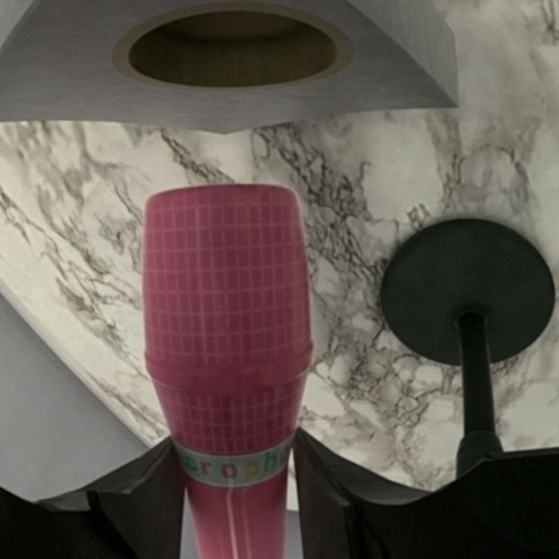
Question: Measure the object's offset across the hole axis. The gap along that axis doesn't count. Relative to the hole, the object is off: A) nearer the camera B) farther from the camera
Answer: B

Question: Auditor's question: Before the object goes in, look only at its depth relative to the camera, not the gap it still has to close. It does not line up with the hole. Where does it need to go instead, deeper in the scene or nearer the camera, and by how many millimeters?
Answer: Nearer the camera, 21.6 mm

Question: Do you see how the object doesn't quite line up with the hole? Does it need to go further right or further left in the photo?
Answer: It needs to go further right.
